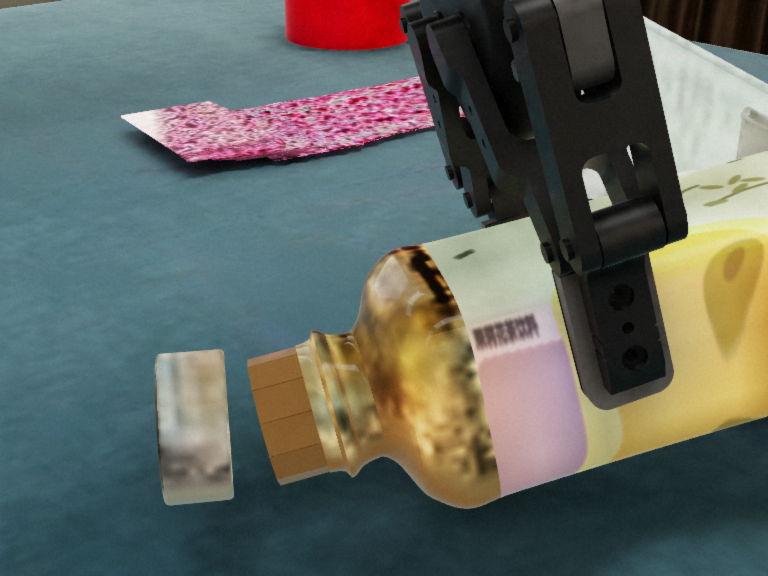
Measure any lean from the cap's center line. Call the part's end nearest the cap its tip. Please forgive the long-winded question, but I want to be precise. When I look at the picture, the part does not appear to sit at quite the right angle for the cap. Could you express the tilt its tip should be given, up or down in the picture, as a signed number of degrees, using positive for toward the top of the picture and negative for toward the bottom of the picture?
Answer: +11°
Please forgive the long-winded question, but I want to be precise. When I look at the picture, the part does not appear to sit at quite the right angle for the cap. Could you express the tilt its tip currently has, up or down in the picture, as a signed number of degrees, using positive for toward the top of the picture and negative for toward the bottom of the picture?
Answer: -11°
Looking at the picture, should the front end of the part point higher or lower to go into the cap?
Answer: higher
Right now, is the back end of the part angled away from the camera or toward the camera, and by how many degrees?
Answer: Toward the camera, 5 degrees
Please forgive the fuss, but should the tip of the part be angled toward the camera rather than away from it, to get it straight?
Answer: Yes
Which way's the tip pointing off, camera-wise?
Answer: Away from the camera.
